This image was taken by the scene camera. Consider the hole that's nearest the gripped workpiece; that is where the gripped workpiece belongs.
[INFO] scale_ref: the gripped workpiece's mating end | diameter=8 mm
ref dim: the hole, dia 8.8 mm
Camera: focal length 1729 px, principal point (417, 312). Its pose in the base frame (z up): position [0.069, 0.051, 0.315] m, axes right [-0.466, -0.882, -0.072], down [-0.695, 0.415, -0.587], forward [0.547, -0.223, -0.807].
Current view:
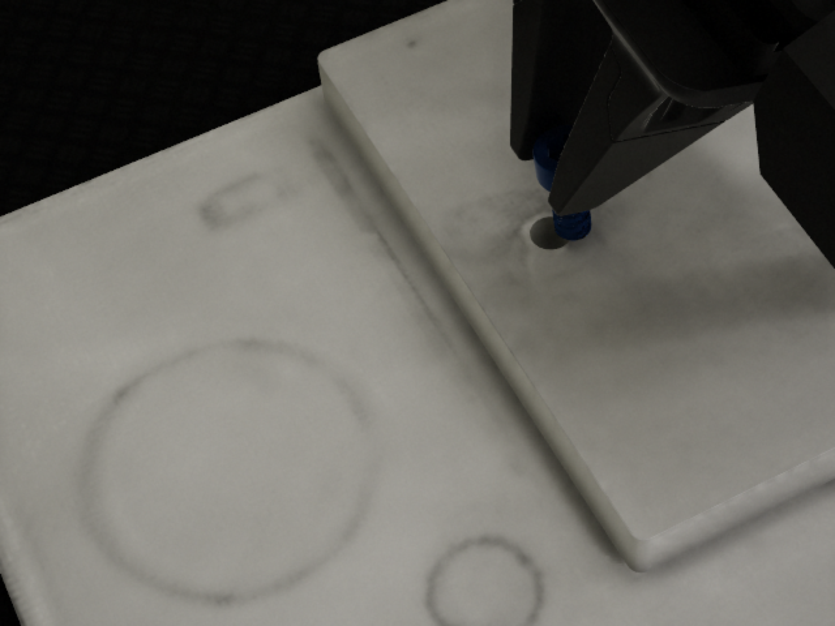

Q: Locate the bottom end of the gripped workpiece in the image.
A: (573, 226)
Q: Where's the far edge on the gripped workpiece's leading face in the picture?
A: (572, 211)
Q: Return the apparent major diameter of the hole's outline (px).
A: 41 px
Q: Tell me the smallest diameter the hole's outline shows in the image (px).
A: 32 px
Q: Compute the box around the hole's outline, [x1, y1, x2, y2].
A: [530, 216, 571, 248]
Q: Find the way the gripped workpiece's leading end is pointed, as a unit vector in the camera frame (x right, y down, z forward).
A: [0.14, 0.53, 0.84]
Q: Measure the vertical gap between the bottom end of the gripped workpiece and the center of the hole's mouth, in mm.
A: 1.4 mm
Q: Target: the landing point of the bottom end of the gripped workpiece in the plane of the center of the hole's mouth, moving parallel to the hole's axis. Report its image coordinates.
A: (573, 230)
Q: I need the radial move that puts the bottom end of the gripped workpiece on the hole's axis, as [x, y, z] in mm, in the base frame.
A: [2.1, 4.4, 0.0]
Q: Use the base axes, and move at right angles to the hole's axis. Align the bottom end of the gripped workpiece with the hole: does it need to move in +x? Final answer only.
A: Yes
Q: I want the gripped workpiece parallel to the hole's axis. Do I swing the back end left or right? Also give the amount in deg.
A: Right, 4°
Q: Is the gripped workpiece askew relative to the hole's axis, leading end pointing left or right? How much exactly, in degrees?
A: Right, 4°
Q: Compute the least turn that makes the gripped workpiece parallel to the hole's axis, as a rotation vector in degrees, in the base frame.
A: [5, 1, 0]
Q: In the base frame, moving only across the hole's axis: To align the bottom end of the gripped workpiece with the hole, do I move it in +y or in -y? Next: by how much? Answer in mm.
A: +y, 4.4 mm
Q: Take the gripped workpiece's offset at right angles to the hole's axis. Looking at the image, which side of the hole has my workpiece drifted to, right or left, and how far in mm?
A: Right, 4.8 mm
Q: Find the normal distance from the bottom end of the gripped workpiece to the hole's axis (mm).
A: 4.9 mm
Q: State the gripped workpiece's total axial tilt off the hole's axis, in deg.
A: 6°
